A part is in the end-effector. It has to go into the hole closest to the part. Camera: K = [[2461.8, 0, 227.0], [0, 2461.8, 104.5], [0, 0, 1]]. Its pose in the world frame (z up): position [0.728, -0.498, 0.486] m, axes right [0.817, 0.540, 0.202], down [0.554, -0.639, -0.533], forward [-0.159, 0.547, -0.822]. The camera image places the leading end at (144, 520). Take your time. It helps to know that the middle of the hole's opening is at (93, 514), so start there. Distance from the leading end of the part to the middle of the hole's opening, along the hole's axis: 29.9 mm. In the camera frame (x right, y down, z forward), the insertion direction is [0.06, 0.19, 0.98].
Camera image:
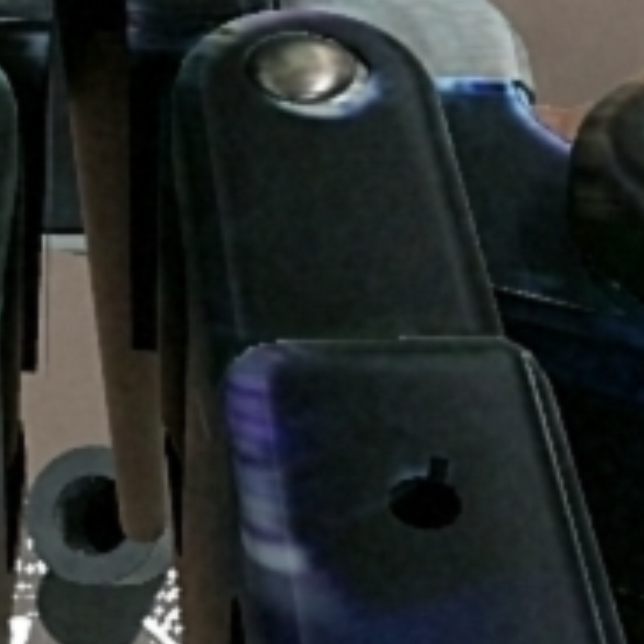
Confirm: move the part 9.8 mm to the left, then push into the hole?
No. Tilt the part's rear end 5° to the left and 7° toward the bottom of the picture, pivoting on its leading end. Then make that move, and slide it straight in.

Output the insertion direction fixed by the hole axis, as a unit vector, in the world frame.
[0.00, 0.45, -0.89]

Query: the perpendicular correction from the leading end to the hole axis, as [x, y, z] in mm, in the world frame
[-8.9, -4.0, -2.0]

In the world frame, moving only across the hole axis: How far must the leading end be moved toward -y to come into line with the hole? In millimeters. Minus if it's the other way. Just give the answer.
4.0

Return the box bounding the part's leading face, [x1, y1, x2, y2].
[120, 496, 167, 543]

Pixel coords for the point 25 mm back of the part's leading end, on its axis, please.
(142, 486)

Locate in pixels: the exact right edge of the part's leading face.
(167, 520)

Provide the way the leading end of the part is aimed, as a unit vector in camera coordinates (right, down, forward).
[-0.02, 0.31, 0.95]

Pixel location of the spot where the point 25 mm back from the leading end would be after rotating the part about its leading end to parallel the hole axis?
(123, 515)

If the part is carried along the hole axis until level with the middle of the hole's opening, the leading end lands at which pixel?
(165, 525)

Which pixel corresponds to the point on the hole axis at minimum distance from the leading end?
(64, 508)
